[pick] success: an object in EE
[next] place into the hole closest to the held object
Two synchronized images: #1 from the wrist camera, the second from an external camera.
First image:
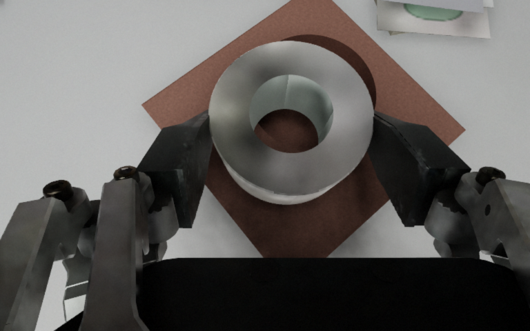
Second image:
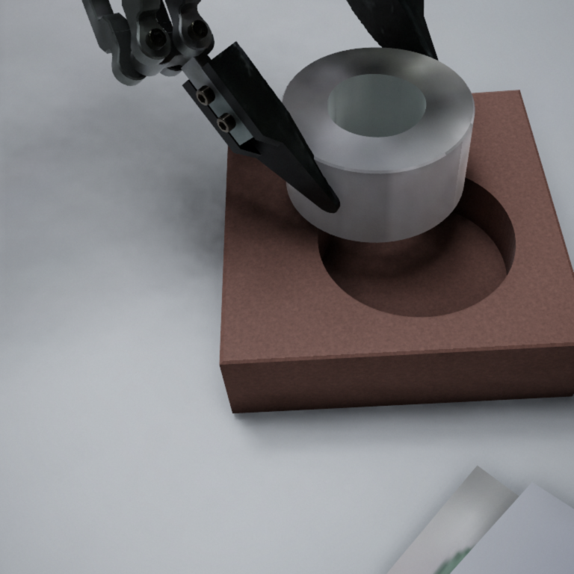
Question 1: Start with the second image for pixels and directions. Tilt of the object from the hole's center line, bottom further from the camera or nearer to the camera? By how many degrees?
nearer, 1°
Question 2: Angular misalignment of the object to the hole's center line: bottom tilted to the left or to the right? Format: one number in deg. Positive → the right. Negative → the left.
0
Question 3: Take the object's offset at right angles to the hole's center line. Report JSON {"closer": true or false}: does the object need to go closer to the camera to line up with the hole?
{"closer": true}
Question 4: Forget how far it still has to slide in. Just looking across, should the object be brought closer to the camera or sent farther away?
closer
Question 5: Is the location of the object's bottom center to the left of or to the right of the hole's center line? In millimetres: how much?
left, 15.1 mm
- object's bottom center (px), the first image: (285, 139)
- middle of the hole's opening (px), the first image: (312, 90)
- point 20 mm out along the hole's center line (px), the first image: (319, 68)
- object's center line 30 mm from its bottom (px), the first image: (290, 115)
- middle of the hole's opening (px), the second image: (415, 236)
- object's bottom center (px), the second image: (374, 176)
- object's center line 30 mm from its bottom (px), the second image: (376, 110)
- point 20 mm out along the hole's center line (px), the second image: (419, 195)
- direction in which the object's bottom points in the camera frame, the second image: [0.07, 0.61, 0.79]
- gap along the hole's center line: 0.9 mm
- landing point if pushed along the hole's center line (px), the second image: (374, 178)
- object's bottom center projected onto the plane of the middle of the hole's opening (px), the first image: (285, 140)
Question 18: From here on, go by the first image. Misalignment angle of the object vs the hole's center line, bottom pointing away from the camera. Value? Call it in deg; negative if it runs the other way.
1
